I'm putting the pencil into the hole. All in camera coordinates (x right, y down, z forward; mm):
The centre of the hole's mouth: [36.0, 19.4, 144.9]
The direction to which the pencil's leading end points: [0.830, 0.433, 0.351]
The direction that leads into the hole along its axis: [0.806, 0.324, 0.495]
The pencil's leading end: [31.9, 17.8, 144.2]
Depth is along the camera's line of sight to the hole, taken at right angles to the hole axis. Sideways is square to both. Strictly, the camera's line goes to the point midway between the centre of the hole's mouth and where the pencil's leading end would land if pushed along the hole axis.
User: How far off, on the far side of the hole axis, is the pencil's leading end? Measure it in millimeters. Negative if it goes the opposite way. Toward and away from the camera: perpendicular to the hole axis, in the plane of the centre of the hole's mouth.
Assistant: 1.6
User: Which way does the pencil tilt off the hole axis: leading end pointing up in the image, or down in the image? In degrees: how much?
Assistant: down, 6°
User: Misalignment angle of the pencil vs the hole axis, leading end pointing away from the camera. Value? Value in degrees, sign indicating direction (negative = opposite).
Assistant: -9
